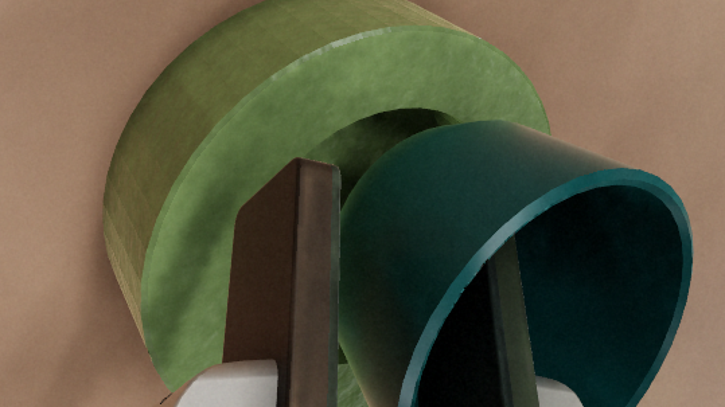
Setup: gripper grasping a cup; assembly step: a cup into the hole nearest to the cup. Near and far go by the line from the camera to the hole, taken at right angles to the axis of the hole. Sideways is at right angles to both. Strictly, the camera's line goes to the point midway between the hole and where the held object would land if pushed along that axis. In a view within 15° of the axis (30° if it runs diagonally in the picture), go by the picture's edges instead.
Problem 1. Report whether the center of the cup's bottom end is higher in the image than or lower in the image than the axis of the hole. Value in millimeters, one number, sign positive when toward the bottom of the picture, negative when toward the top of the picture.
-8.9
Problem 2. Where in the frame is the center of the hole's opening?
(384, 238)
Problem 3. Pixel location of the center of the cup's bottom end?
(429, 222)
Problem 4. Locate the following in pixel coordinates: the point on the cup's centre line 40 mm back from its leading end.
(550, 331)
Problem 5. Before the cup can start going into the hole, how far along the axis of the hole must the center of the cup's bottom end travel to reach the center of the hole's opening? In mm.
7.3 mm
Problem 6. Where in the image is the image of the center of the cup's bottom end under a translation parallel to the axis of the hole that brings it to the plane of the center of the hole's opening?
(411, 206)
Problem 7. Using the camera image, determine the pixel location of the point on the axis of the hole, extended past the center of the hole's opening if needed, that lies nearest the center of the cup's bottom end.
(400, 255)
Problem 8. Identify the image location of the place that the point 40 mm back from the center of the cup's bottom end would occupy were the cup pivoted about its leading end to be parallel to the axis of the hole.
(549, 331)
